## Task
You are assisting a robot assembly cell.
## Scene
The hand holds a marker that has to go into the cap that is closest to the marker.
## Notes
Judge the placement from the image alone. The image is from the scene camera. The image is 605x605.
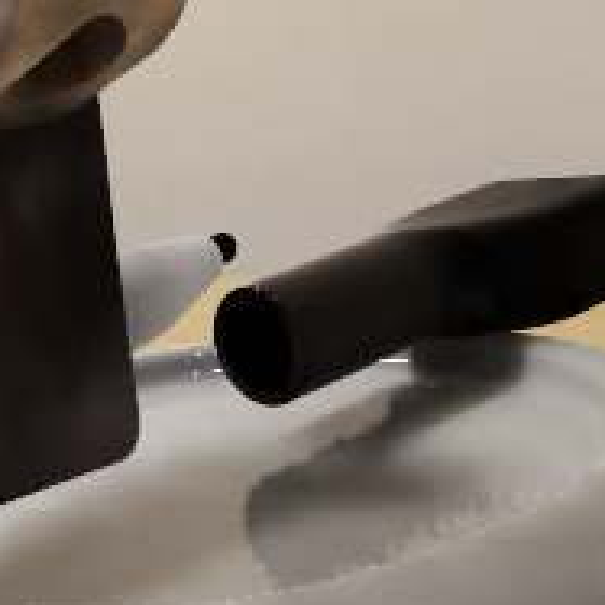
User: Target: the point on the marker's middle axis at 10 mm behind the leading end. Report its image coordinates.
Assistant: (157, 283)
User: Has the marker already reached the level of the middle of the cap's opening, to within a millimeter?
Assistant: yes
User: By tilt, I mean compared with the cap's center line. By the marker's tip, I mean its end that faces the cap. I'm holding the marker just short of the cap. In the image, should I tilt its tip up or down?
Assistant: Down
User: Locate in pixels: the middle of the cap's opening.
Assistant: (256, 347)
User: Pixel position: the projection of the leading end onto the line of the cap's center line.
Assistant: (256, 348)
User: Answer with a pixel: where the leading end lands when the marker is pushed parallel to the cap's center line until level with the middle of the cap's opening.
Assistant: (237, 240)
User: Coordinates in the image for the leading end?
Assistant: (236, 240)
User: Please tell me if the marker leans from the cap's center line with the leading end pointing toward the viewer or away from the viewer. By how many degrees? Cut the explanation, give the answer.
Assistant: 2° away
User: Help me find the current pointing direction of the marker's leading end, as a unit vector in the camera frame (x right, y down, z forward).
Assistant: [0.68, -0.27, 0.68]
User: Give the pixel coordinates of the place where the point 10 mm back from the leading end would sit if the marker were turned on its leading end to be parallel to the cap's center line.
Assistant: (148, 271)
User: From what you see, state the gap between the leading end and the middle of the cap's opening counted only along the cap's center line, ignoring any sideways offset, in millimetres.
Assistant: 0.0
